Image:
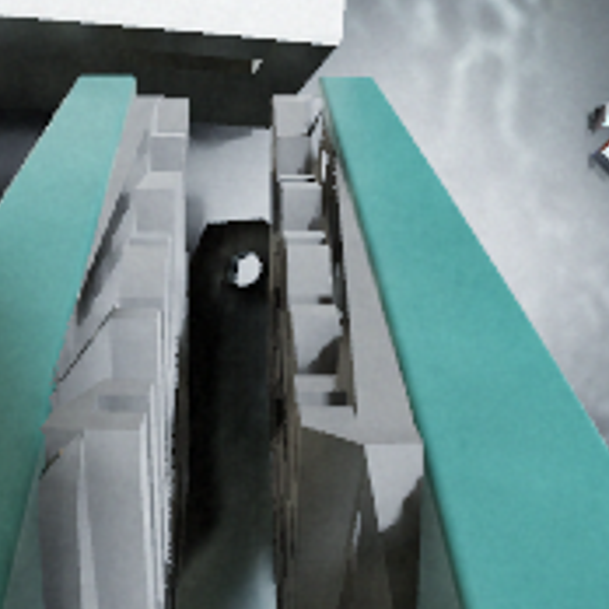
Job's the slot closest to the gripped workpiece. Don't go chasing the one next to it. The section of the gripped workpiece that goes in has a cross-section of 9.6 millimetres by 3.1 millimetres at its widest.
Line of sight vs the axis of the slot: 75°
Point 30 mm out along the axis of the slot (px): (162, 428)
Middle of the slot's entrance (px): (188, 61)
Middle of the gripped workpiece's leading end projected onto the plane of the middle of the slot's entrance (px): (259, 66)
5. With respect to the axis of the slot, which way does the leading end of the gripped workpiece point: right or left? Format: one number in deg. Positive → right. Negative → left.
0
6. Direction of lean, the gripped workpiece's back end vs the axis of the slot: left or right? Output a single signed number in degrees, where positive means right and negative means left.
0
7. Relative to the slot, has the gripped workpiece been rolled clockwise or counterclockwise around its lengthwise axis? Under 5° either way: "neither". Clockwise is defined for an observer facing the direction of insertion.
Counterclockwise
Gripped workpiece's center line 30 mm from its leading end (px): (224, 587)
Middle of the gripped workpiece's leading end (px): (249, 219)
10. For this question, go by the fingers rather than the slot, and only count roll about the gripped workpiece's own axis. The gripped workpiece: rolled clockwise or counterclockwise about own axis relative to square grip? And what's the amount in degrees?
Counterclockwise, 13°
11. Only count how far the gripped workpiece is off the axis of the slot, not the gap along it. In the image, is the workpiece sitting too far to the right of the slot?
Yes
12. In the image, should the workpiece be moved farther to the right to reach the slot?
No
